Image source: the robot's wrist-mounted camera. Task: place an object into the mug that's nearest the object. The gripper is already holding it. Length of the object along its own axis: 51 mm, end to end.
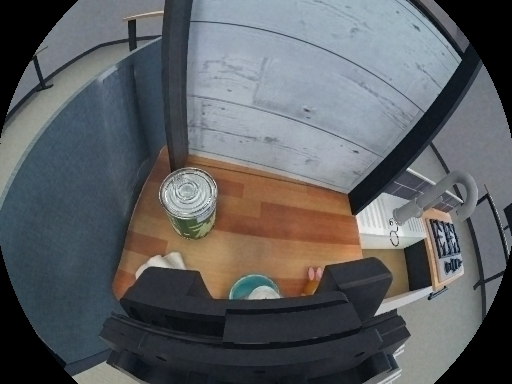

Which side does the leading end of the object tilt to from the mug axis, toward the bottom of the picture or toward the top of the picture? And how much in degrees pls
Can't tell exactly from this view: somewhere between 33° up and 7° down. I'd look again from closer, or from another side.

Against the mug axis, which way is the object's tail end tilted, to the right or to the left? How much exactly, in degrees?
Hard to tell from this view: probably between 44° left and 4° left. I'd look again from closer, or from another side.

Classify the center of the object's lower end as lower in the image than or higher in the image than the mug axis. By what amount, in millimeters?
1.1 mm higher

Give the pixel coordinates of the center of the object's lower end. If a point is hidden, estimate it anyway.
[263, 298]

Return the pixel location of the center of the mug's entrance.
[255, 299]

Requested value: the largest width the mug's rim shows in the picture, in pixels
48

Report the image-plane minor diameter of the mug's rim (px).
46

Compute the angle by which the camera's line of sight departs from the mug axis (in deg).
13

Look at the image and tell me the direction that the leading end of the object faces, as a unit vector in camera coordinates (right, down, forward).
[0.04, 0.46, 0.89]

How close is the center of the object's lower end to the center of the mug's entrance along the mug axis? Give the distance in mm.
Hard to tell from nearly end-on: about 0 to 9 mm. A side view would settle it.

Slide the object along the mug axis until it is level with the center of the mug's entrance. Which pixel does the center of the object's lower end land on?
[262, 298]
